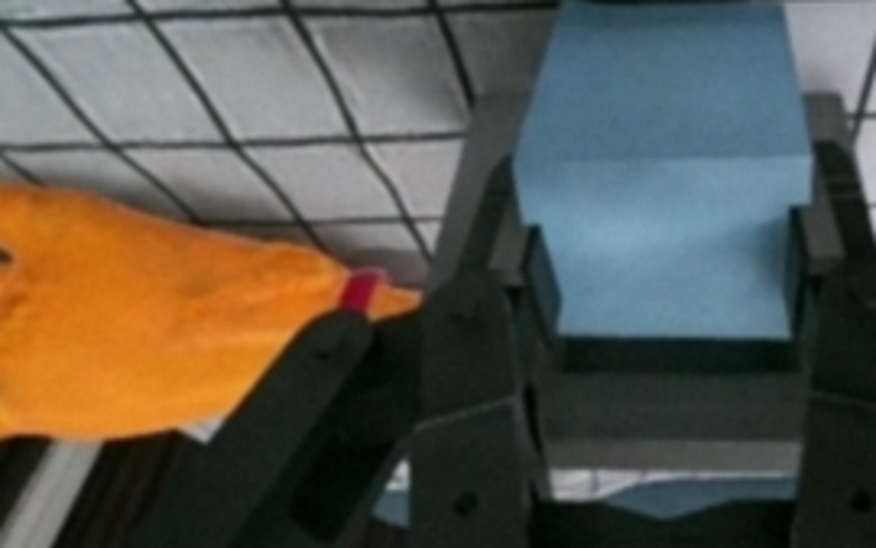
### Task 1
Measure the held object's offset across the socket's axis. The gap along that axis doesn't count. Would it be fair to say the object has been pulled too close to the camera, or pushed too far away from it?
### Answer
pushed
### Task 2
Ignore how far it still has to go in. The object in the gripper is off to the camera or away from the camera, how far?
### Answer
Away from the camera, 2.7 mm.
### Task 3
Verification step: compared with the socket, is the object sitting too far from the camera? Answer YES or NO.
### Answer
YES
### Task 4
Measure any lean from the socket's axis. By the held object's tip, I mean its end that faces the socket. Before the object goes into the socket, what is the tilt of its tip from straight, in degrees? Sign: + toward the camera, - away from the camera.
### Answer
+8.0°
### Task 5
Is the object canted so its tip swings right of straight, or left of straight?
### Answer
Right
